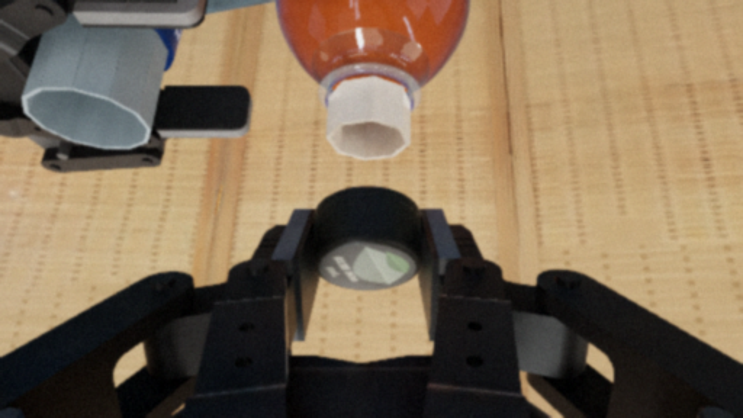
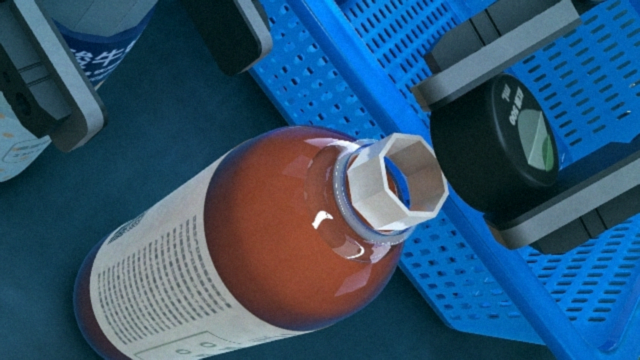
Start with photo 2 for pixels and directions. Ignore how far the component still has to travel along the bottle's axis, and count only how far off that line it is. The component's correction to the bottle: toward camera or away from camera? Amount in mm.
Away from camera, 4.0 mm.
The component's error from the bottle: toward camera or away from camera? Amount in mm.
Toward camera, 4.0 mm.
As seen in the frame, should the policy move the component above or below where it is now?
Above
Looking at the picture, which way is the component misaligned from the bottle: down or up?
Down
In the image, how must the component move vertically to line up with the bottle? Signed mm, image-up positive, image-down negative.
+0.8 mm
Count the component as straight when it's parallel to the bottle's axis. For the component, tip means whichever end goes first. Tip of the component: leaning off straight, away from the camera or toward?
Toward
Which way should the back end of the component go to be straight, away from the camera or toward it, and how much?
Toward the camera, 12 degrees.
